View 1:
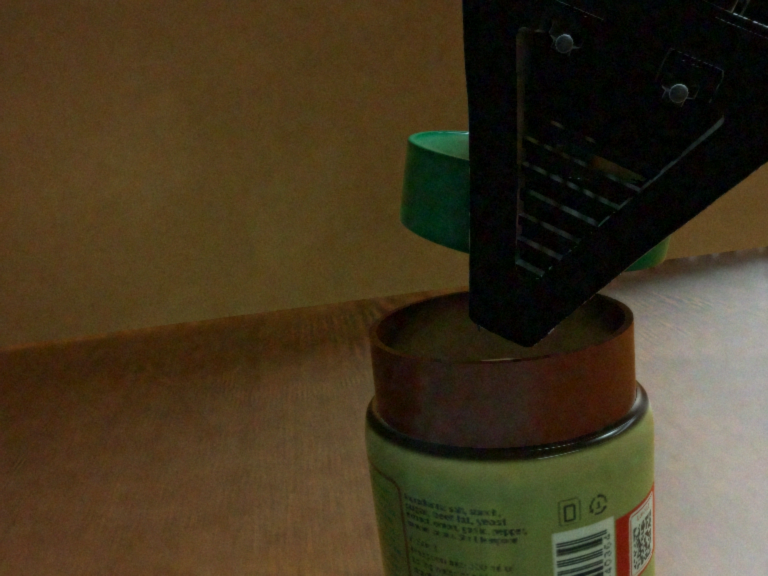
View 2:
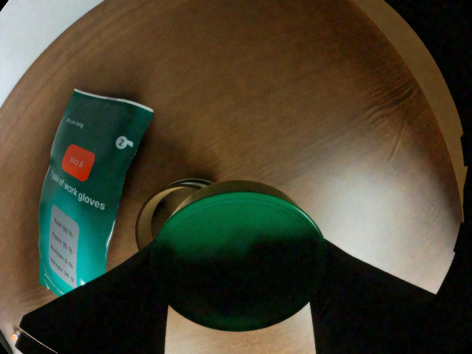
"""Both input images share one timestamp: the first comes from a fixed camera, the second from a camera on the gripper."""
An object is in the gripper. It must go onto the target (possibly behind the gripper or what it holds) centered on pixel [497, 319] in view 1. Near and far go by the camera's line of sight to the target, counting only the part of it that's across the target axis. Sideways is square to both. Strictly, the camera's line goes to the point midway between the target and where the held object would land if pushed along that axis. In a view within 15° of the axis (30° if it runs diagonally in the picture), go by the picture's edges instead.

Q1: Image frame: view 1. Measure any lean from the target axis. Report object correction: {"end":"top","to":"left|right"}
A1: {"end":"top","to":"left"}

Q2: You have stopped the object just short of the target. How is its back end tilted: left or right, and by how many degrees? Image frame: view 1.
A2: Right, 13°

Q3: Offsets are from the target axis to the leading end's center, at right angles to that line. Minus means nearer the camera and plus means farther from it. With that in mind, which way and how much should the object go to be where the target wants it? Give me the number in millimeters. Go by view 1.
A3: -26.7 mm

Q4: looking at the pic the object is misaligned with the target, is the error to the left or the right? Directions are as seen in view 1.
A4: to the right

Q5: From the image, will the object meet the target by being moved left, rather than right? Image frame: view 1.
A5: Yes

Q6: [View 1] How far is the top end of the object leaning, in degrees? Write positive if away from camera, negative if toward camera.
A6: -3°
